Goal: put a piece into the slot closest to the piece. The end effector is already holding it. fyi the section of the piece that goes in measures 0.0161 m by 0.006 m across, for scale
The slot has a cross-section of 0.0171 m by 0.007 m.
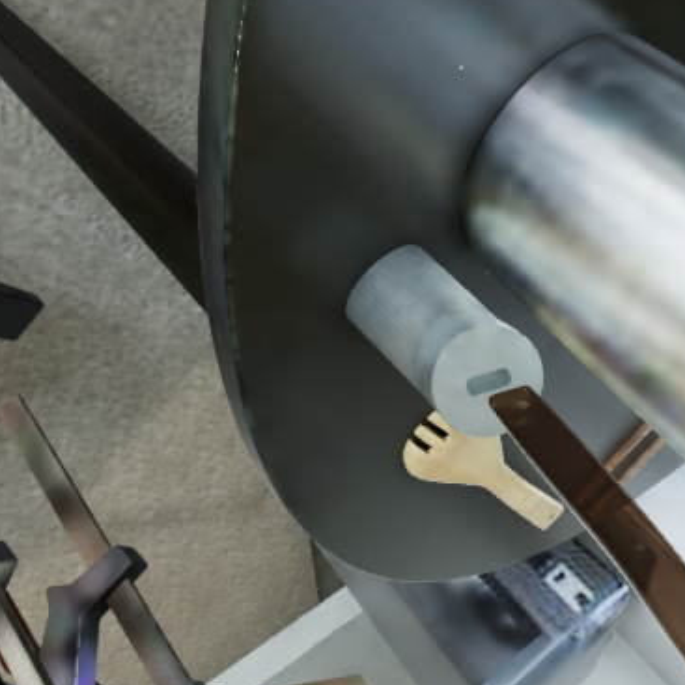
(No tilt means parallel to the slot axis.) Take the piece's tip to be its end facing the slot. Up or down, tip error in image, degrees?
Up 2°

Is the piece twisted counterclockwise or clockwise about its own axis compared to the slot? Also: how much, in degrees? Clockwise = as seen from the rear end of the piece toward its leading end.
0°

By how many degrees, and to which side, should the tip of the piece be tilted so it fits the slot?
2° to the left

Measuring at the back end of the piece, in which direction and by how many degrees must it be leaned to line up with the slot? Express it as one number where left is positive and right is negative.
-2°

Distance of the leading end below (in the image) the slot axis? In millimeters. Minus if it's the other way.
2.5
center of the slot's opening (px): (488, 381)
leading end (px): (508, 395)
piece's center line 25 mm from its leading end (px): (528, 418)
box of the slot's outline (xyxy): [466, 368, 510, 395]
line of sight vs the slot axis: 21°
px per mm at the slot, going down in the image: 2.7
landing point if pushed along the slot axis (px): (499, 387)
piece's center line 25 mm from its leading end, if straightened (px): (531, 415)
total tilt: 3°
